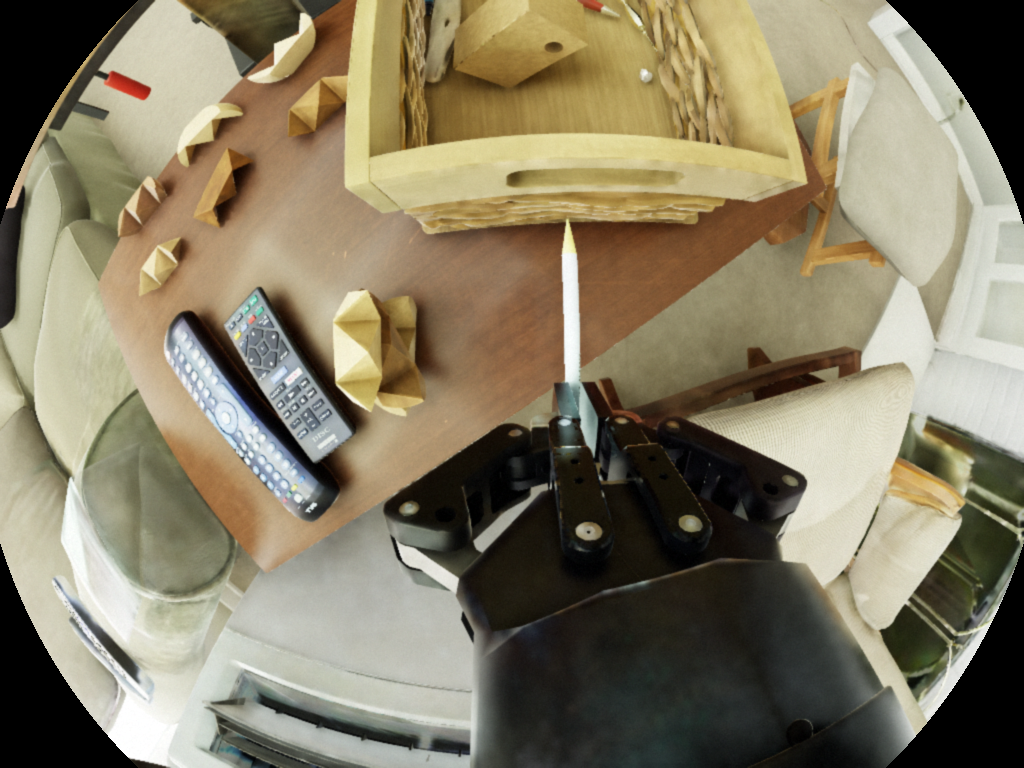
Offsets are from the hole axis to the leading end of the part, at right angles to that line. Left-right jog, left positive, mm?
1.8 mm
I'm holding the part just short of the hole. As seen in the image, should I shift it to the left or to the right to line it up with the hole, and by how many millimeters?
To the left, 1.8 mm
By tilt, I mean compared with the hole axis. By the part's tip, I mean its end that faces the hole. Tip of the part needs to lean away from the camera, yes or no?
No
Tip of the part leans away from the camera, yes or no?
Yes
